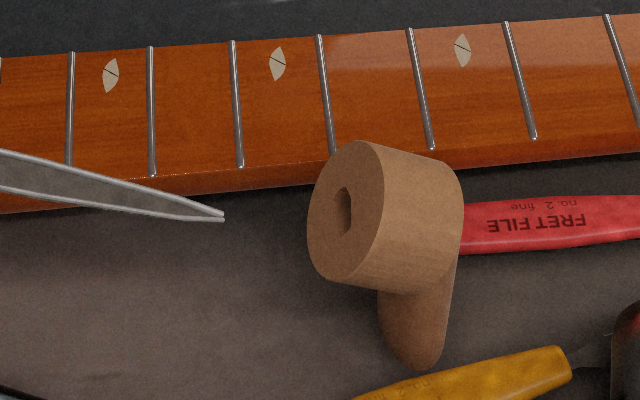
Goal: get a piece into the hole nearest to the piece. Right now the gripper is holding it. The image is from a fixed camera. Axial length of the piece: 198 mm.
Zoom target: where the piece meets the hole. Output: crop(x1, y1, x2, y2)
crop(60, 70, 390, 400)
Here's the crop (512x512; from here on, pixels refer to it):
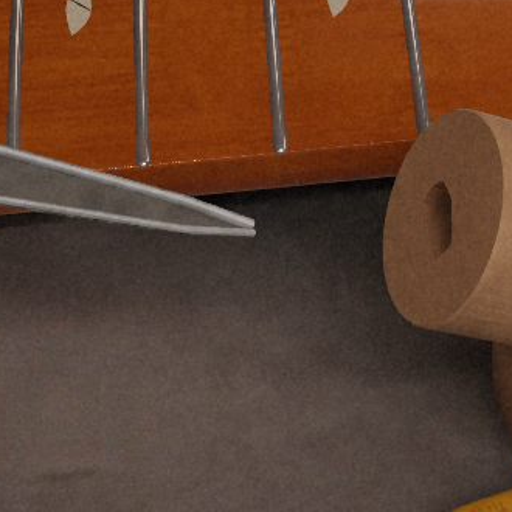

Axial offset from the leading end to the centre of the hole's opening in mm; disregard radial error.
32 mm

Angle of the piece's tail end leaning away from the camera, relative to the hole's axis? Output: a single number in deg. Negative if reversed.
-4

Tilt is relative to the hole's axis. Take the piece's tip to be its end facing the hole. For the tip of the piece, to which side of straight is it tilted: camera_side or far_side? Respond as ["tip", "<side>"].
["tip", "far_side"]

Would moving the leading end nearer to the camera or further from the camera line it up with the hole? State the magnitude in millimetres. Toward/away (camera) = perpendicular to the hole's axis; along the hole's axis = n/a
4 mm further

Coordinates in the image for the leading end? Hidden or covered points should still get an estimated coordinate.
[253, 228]

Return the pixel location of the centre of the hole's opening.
[440, 217]

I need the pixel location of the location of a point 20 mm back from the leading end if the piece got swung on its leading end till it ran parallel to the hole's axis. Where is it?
[123, 200]

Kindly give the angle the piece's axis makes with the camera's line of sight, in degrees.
61

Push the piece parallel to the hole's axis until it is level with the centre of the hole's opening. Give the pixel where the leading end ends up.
[442, 268]

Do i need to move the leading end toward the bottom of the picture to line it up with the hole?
no

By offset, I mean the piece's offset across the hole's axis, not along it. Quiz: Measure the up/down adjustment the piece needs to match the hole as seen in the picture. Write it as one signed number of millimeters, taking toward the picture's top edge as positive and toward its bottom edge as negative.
+8 mm

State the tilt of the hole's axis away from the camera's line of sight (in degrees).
59

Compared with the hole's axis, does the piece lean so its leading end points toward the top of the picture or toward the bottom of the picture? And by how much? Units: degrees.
0 degrees
